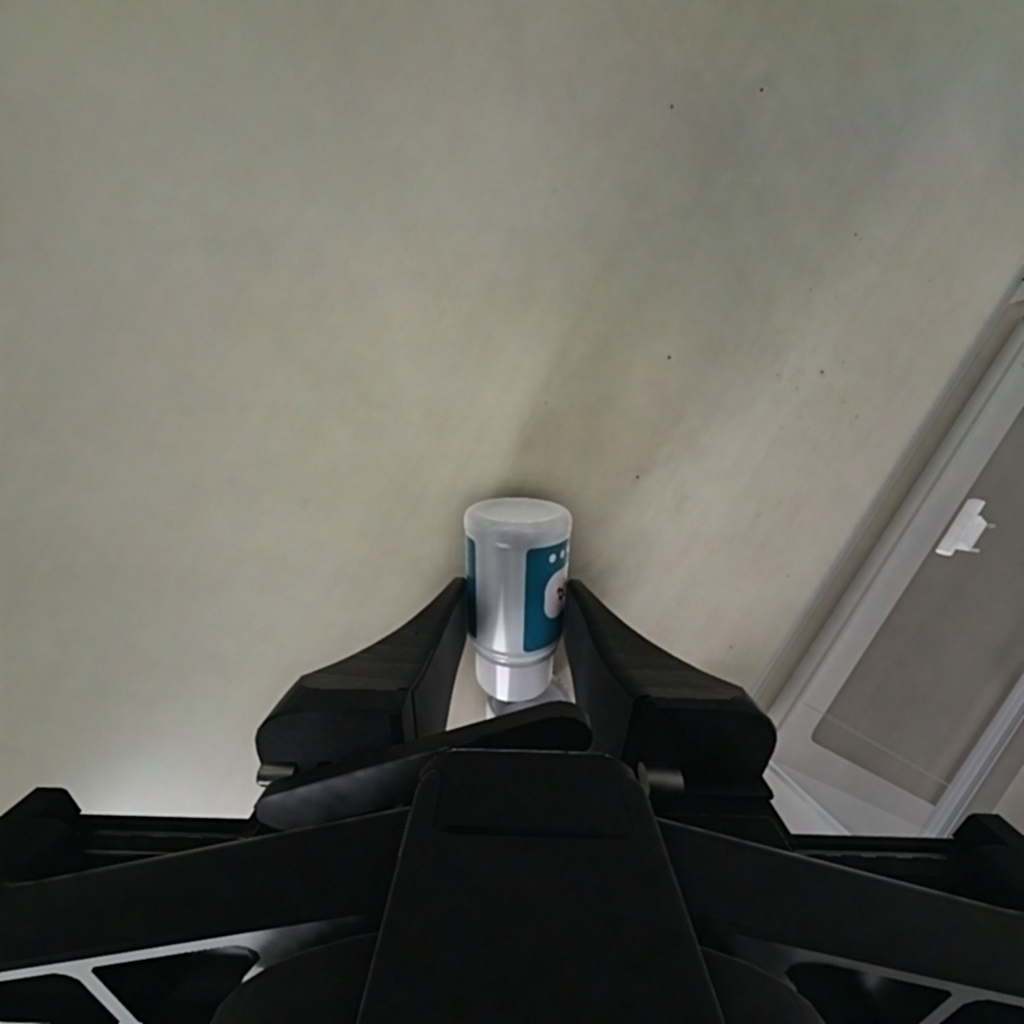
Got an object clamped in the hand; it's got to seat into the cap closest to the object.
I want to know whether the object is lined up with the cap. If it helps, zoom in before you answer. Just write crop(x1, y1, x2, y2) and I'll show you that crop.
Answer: crop(340, 460, 750, 870)
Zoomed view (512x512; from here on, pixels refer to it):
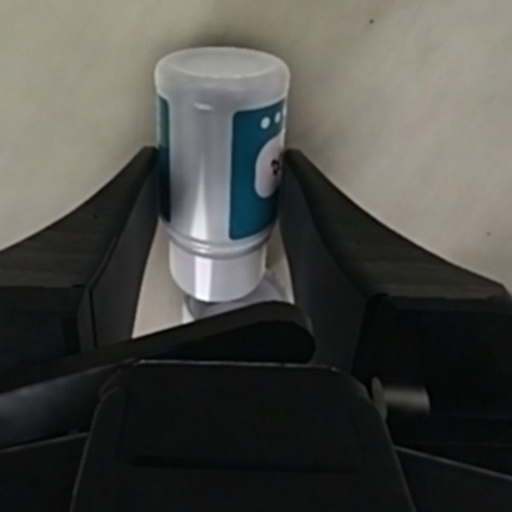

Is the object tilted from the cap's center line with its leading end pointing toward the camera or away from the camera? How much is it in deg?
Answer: Away, 7 degrees

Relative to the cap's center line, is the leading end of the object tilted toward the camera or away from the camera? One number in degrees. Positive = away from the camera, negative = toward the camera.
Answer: 7

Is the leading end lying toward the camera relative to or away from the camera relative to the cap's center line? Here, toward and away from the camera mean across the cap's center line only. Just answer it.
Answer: Toward
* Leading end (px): (217, 261)
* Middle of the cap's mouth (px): (236, 294)
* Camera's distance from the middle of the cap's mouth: 15.2 cm
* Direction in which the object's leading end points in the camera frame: [-0.02, 0.96, 0.27]
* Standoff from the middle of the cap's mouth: 13.3 mm
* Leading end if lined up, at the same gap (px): (237, 258)
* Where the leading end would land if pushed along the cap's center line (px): (216, 297)
